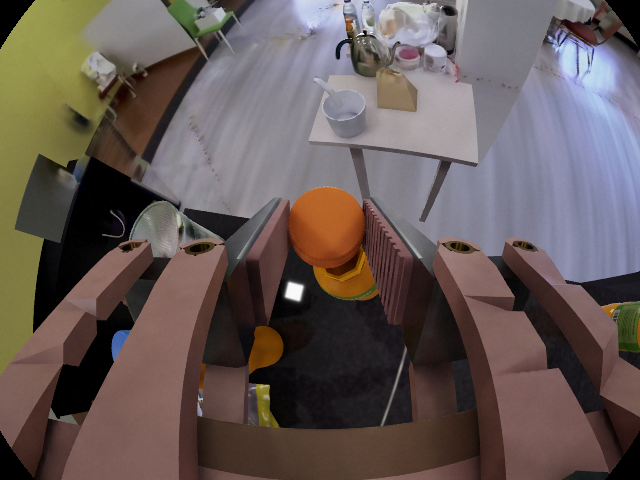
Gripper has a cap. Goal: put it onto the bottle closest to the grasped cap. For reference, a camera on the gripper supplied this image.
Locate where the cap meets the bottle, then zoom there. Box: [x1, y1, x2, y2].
[260, 150, 420, 310]
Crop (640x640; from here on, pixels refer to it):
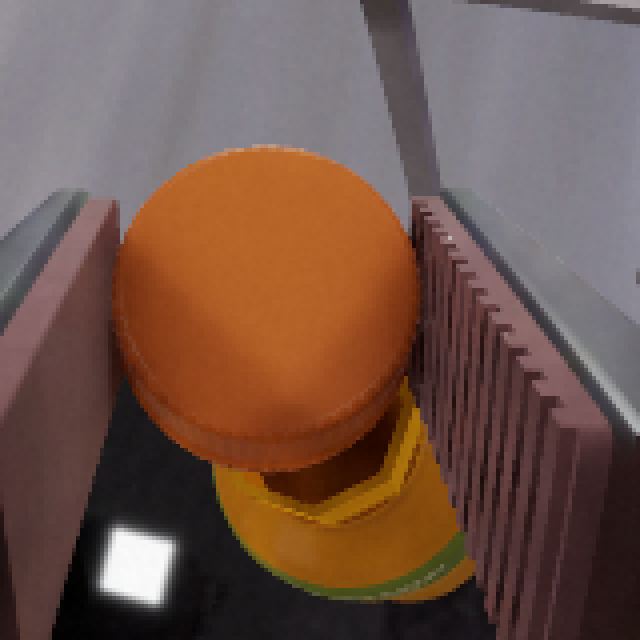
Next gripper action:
Swing the cap's top 13 deg left, pivoting on its leading end. Shift the cap 0.0016 m right and 0.0061 m down in the image. Then slide it straight on.
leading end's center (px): [265, 329]
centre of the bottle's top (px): [309, 411]
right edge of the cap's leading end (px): [408, 328]
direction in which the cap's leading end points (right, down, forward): [0.02, 0.22, 0.98]
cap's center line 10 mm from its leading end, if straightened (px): [243, 303]
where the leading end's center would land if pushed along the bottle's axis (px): [295, 364]
